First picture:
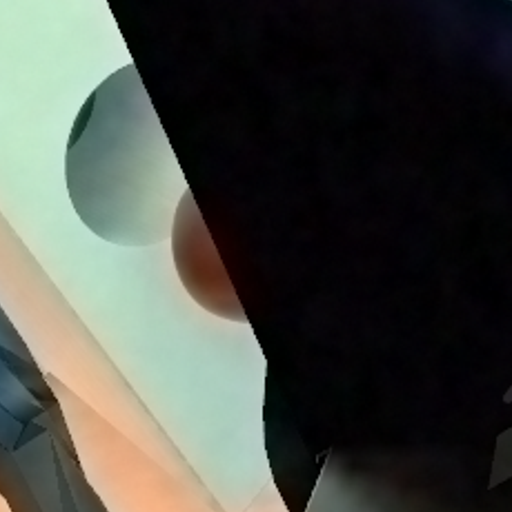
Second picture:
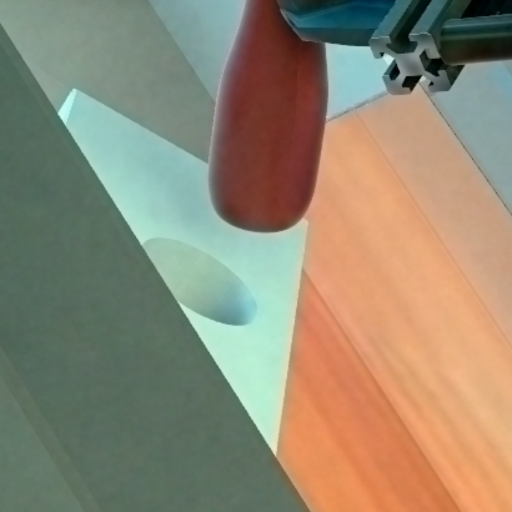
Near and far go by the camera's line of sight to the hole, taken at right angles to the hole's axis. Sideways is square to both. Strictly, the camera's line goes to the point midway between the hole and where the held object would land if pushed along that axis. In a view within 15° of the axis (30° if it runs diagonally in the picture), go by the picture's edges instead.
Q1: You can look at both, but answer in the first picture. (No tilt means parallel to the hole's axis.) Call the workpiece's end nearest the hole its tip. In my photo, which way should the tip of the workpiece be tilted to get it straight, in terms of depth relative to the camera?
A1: Away from the camera
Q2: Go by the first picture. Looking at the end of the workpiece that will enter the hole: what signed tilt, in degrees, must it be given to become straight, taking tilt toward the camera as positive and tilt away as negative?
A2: -6°
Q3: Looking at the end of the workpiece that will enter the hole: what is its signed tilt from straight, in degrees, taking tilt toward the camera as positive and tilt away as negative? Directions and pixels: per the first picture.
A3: 6°
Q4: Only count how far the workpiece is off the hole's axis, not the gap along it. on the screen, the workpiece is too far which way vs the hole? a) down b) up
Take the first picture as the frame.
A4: a
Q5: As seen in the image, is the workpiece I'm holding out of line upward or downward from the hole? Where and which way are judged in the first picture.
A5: downward
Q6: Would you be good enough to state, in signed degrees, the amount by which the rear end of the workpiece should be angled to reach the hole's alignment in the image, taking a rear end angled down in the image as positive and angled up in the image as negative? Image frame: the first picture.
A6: +23°
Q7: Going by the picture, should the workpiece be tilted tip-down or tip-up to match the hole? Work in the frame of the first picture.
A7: tip-up
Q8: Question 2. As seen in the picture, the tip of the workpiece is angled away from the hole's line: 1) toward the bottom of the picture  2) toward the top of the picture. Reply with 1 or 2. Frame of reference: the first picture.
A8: 1
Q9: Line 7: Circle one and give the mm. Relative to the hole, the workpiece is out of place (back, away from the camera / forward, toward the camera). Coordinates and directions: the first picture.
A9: Back, away from the camera, 6 mm
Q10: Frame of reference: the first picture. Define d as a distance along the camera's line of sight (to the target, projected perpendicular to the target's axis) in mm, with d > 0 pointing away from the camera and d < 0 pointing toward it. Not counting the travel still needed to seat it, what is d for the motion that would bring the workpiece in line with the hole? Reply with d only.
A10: -6
